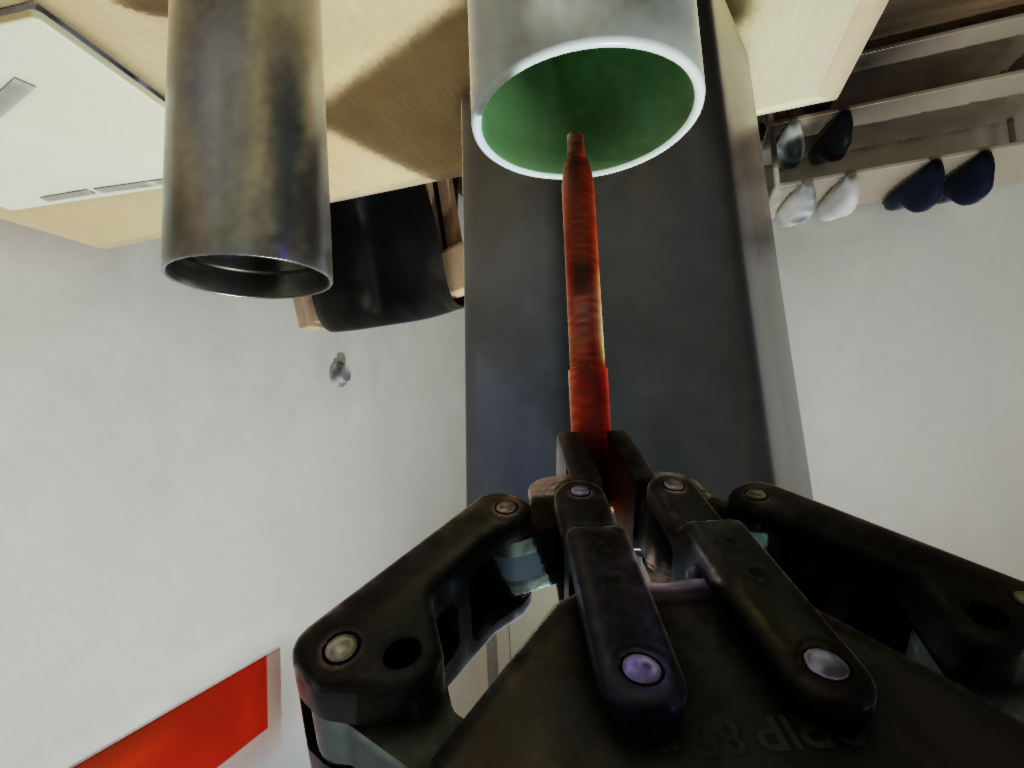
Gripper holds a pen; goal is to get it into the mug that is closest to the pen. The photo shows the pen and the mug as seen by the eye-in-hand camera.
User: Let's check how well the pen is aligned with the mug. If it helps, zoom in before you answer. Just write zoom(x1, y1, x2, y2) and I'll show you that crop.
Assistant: zoom(340, 0, 750, 410)
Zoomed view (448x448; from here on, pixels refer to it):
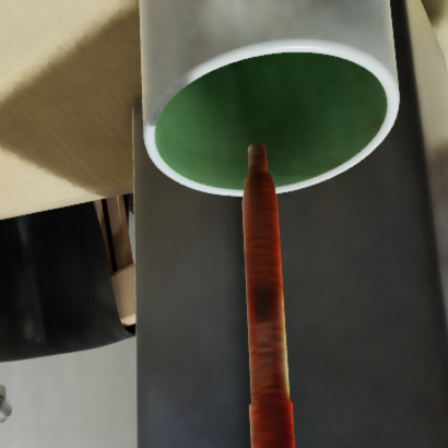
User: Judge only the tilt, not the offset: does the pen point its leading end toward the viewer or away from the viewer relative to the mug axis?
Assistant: away
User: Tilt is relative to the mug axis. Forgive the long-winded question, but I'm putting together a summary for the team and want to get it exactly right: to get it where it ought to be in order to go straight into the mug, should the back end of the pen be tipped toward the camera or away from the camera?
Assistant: Away
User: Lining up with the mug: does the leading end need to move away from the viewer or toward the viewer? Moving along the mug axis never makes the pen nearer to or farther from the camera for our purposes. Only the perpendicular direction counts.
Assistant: toward
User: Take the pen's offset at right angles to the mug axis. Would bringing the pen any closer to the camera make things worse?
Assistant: No
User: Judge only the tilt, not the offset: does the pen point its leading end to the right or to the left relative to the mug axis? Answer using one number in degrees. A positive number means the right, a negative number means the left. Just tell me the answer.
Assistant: +1
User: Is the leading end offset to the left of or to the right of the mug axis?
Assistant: left
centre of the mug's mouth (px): x=267, y=137
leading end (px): x=256, y=148
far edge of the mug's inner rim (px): x=270, y=191
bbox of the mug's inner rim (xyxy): [154, 54, 389, 193]
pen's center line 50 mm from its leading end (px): x=263, y=280
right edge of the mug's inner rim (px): x=387, y=120
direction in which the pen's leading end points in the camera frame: [-0.02, -0.98, 0.22]
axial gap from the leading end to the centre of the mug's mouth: 1.2 mm
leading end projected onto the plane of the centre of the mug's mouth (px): x=256, y=145
